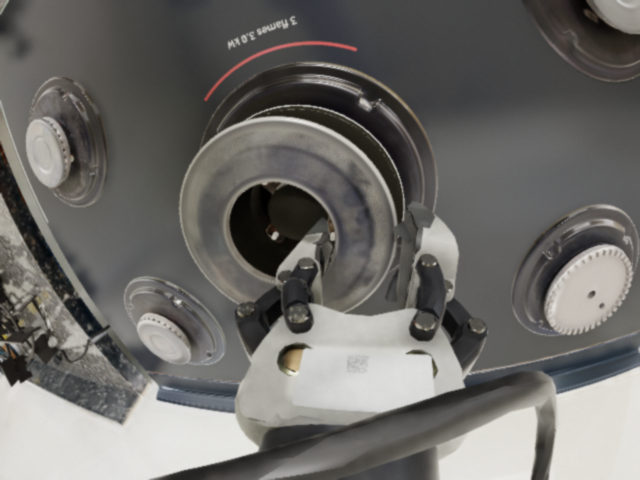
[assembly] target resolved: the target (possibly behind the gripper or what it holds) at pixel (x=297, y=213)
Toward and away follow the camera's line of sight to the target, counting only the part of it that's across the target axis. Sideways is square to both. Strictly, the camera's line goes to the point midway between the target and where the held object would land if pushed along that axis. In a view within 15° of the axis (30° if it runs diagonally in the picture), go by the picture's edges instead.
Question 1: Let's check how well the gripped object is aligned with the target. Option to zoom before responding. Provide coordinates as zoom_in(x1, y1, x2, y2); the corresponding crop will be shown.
zoom_in(100, 80, 390, 370)
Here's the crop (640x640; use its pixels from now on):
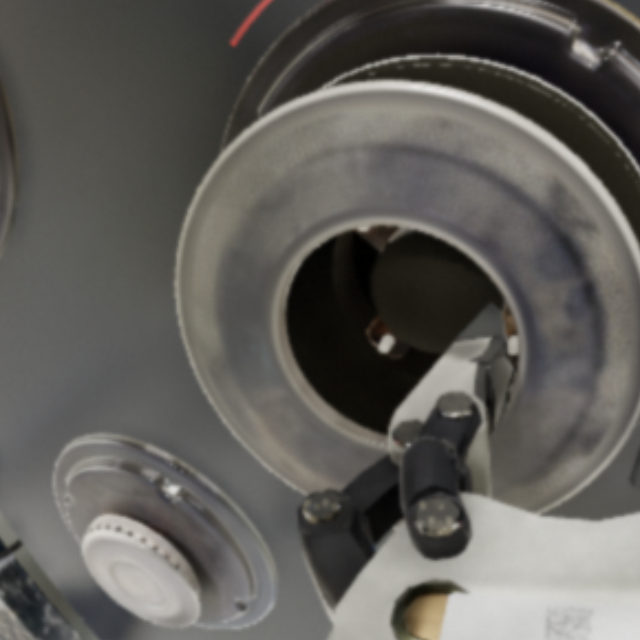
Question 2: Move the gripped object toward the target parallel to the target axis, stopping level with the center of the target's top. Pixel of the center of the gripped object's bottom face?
[418, 303]
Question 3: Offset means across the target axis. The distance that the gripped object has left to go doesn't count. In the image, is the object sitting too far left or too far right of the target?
Left
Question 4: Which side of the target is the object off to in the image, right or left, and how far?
Left, 3 mm
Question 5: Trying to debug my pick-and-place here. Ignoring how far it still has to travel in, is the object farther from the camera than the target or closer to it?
Farther
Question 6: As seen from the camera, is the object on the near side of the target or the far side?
far
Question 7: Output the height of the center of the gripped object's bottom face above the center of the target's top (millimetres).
20
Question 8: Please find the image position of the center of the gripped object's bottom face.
[398, 338]
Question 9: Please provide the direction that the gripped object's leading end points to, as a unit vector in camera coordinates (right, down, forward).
[0.16, -0.47, 0.87]
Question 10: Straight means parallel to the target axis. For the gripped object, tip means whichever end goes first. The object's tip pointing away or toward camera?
away
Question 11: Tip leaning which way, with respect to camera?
Away from the camera.
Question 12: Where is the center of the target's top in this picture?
[435, 294]
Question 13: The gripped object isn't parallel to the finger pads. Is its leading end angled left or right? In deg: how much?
Can't tell exactly from this view: somewhere between 23° left and 8° right. A closer look or another angle would help.
